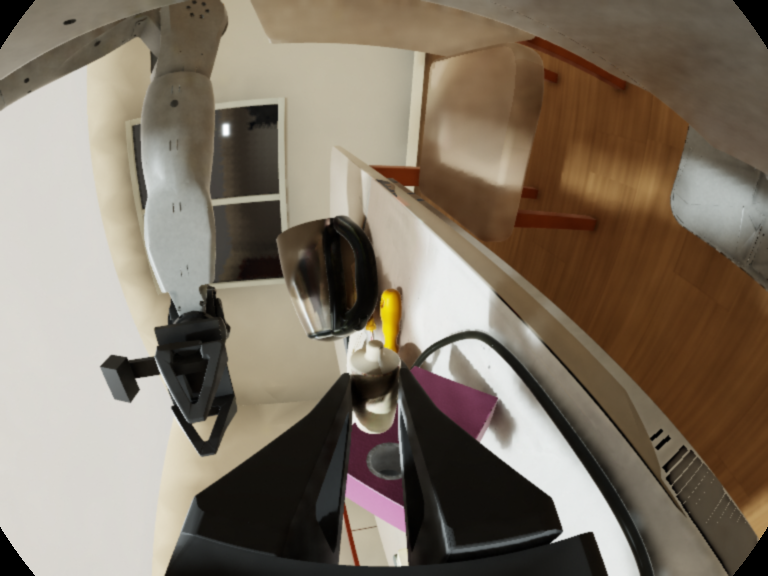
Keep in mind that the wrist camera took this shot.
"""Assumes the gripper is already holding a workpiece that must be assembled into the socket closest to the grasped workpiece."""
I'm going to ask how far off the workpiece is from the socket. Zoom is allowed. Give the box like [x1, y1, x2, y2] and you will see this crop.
[240, 320, 480, 560]
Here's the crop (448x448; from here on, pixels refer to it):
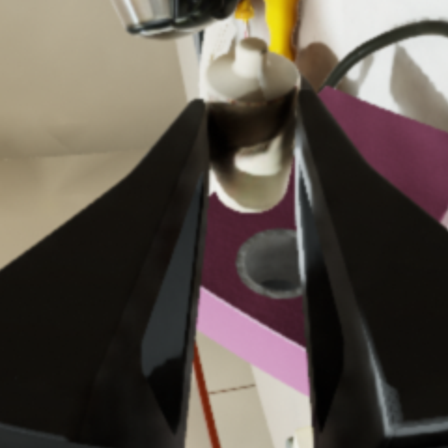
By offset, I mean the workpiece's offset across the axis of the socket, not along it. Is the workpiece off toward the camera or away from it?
toward
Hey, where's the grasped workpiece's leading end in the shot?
[250, 188]
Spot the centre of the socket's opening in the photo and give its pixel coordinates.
[281, 262]
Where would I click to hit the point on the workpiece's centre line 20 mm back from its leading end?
[251, 121]
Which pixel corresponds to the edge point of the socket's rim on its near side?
[280, 291]
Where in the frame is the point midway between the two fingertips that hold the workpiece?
[252, 116]
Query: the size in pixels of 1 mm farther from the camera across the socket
3.0
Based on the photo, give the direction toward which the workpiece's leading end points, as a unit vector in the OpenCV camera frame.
[-0.03, 0.92, 0.39]
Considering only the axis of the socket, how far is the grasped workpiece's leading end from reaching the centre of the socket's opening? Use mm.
33.6 mm
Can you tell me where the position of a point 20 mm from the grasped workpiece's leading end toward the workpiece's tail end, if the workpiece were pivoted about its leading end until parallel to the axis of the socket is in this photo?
[251, 121]
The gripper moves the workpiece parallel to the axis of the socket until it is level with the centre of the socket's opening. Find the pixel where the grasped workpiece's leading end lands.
[249, 271]
